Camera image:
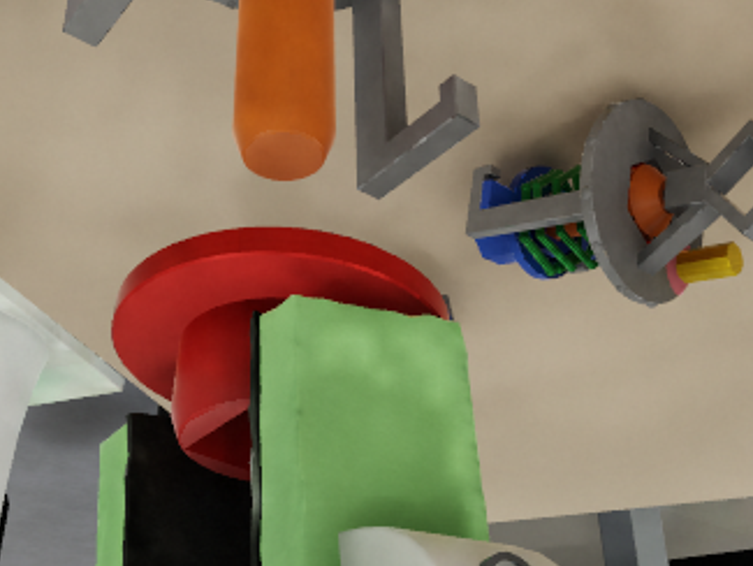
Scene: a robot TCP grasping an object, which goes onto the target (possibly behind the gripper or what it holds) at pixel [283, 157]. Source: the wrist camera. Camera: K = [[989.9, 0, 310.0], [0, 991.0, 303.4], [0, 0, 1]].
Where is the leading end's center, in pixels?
[282, 325]
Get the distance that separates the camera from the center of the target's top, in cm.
13.3 cm
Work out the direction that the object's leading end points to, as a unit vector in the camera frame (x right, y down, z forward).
[0.04, -0.83, 0.55]
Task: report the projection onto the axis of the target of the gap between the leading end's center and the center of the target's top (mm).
25.1
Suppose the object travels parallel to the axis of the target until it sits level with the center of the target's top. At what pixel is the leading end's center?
[285, 158]
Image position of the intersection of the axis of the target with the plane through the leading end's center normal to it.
[280, 324]
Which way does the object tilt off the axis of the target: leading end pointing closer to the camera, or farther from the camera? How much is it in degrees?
4° farther
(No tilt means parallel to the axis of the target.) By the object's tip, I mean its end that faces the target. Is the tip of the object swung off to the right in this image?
Yes.
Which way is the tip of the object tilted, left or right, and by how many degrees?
Right, 2 degrees
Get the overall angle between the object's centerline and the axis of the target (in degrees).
5
